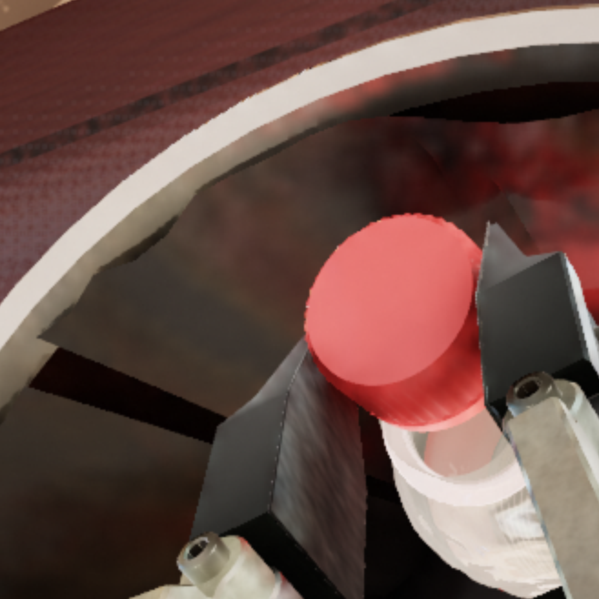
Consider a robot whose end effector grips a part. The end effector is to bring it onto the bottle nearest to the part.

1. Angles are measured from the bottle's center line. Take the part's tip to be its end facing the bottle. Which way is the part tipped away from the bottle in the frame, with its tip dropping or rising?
dropping
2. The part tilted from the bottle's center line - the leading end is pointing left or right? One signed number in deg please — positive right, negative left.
5
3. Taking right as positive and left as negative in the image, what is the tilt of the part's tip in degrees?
5°
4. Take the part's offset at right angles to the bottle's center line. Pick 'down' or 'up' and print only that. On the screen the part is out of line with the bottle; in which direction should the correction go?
down
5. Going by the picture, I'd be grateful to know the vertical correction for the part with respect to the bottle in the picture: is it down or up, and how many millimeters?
Down, 8.4 mm
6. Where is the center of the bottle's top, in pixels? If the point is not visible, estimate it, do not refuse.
(467, 412)
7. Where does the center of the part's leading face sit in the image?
(434, 341)
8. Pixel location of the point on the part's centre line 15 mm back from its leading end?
(394, 305)
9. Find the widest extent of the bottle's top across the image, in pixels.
186 px
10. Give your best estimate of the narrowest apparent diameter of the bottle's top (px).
174 px
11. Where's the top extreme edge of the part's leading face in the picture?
(438, 257)
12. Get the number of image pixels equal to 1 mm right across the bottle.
5.5
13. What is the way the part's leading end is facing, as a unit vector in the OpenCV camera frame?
[0.42, 0.39, 0.82]
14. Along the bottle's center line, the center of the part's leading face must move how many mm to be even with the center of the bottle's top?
17.6 mm
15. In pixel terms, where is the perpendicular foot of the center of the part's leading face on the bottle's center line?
(435, 392)
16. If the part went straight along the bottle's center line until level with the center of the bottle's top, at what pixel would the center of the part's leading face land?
(465, 365)
